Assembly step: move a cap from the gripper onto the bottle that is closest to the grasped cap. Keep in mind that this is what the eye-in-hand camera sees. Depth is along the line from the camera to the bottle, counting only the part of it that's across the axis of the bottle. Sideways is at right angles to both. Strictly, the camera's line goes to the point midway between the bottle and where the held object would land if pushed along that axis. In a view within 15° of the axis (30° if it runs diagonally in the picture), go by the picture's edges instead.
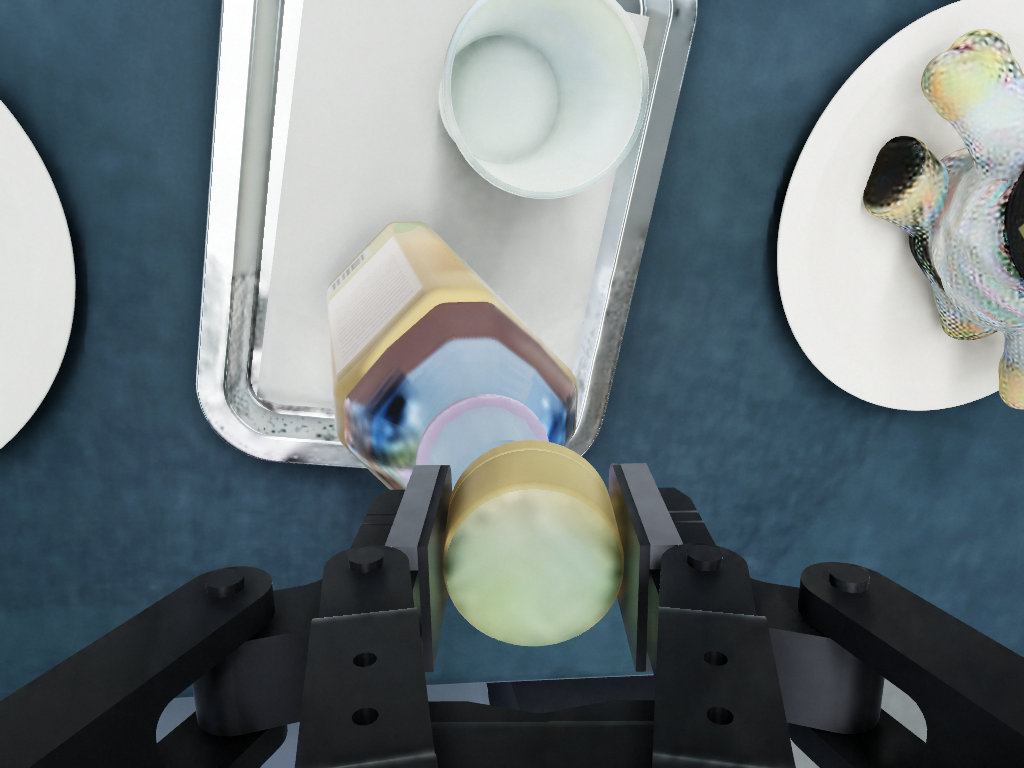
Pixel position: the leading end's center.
(529, 515)
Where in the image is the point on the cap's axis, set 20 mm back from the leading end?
(532, 567)
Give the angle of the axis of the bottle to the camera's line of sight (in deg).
29 degrees
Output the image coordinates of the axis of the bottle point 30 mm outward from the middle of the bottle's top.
(532, 562)
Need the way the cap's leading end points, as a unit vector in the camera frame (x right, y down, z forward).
[0.00, -0.29, 0.96]
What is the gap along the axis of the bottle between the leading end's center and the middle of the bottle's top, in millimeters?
25.1 mm
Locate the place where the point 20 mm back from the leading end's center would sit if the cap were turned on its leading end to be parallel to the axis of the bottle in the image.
(557, 569)
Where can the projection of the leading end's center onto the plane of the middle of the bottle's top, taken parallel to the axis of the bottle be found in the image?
(503, 464)
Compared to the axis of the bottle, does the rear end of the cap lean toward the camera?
Yes
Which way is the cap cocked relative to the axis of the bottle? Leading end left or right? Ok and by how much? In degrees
Right, 11 degrees
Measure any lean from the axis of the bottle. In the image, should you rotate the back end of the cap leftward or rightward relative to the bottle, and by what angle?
Rightward, 11°
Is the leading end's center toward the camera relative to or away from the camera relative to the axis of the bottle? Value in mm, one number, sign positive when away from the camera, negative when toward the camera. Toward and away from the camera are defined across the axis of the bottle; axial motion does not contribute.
-6.8
